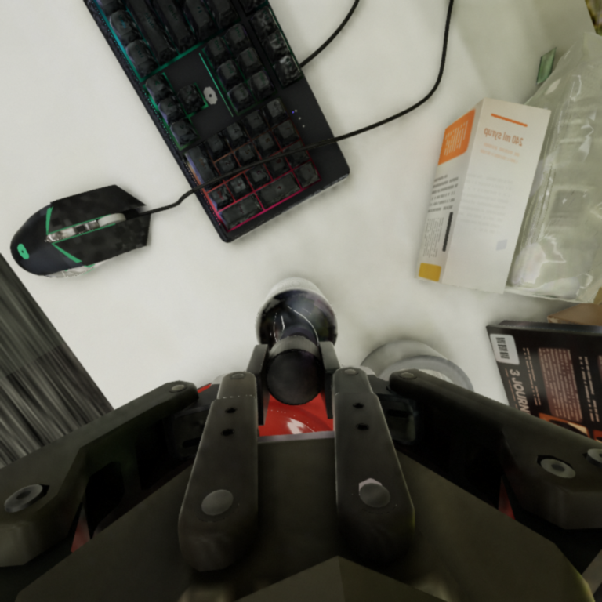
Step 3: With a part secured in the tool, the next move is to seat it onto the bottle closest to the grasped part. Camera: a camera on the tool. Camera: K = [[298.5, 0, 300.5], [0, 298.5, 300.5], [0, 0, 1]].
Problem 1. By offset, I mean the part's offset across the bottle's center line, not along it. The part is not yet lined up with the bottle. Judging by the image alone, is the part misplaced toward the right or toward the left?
Toward the left

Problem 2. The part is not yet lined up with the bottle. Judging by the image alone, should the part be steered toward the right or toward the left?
Toward the right

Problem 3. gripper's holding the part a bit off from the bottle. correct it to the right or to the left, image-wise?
to the right
